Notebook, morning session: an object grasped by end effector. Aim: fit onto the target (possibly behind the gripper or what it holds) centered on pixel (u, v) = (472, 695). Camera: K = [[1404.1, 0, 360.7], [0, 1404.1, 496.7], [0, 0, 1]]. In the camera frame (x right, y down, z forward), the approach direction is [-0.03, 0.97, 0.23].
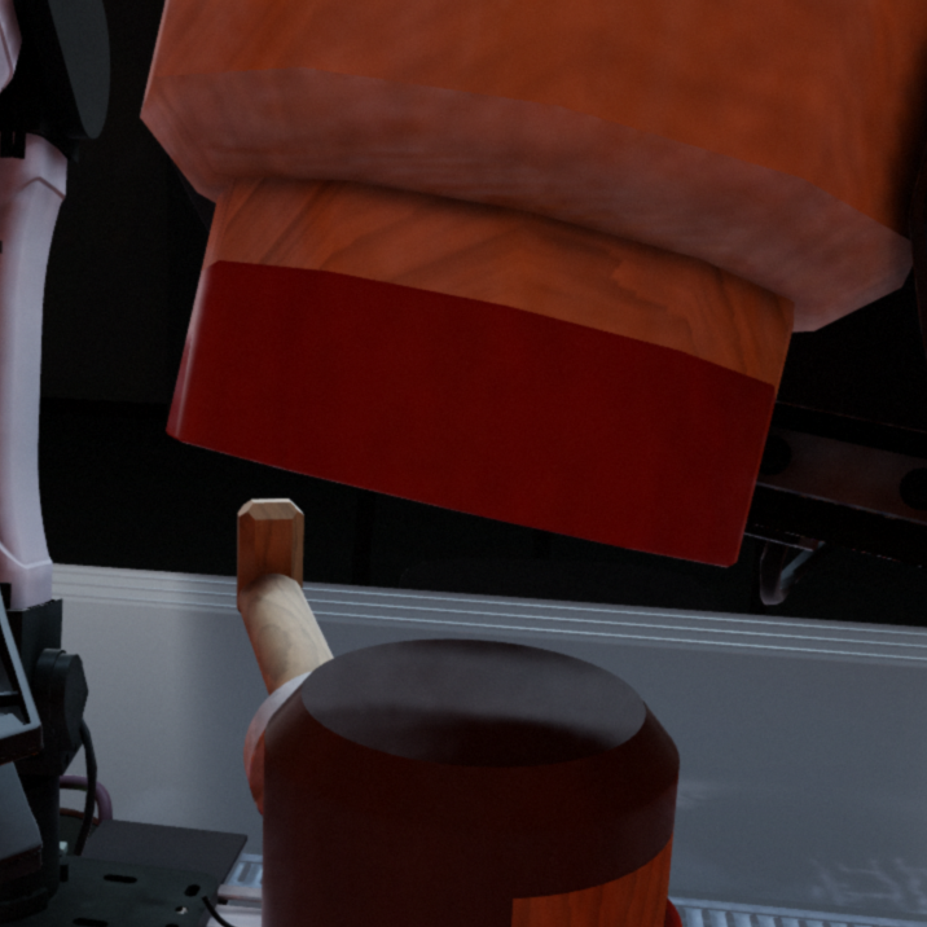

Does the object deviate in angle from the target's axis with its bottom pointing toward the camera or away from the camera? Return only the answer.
Toward
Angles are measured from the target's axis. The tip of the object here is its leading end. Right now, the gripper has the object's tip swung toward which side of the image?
Left
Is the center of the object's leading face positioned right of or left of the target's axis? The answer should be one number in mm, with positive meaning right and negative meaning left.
-3
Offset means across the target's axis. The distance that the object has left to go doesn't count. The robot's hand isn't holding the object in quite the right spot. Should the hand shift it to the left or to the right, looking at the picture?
It should shift it to the right.
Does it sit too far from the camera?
No.
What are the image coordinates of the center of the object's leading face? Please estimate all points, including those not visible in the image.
(448, 498)
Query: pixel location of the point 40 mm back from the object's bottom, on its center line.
(541, 101)
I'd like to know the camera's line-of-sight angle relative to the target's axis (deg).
68.7 degrees
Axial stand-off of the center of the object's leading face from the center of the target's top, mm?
25 mm
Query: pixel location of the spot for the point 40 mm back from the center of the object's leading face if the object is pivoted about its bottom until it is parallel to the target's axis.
(468, 78)
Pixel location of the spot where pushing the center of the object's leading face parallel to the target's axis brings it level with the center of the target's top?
(437, 735)
